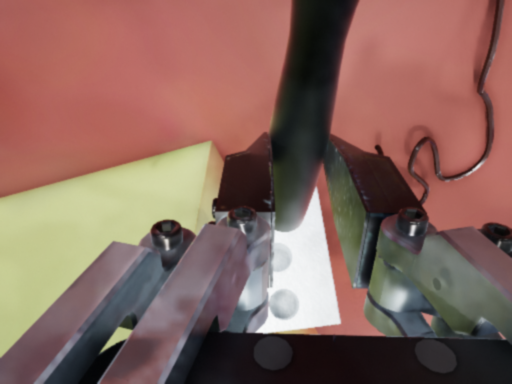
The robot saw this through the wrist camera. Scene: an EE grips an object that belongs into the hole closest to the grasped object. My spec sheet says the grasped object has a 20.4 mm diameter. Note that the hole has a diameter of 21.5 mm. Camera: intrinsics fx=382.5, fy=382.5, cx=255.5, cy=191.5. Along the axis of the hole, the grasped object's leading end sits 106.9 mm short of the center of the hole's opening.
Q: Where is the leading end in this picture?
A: (283, 213)
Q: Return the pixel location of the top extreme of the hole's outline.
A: (277, 242)
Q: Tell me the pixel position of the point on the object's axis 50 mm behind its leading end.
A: (292, 163)
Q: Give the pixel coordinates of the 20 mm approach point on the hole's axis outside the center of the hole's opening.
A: (277, 253)
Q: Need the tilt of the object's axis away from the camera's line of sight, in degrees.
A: 22°
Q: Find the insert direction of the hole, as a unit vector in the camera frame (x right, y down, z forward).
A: [0.04, 0.28, 0.96]
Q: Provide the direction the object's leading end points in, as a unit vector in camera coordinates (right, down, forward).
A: [0.00, 0.41, 0.91]
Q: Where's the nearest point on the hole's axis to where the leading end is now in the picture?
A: (280, 229)
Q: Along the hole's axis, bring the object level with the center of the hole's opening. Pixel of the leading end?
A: (280, 246)
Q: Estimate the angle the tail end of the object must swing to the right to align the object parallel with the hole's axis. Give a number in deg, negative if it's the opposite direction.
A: -2
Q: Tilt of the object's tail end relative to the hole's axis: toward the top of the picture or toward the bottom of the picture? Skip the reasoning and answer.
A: Up
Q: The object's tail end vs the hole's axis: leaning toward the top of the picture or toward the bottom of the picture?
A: Up
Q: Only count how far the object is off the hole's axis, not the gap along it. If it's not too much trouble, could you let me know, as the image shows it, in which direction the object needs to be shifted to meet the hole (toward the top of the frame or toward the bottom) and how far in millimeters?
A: Toward the bottom of the frame, 7.9 mm
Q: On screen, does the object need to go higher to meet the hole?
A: No
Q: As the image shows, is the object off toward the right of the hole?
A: Yes
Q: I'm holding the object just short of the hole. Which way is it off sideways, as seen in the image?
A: Right.
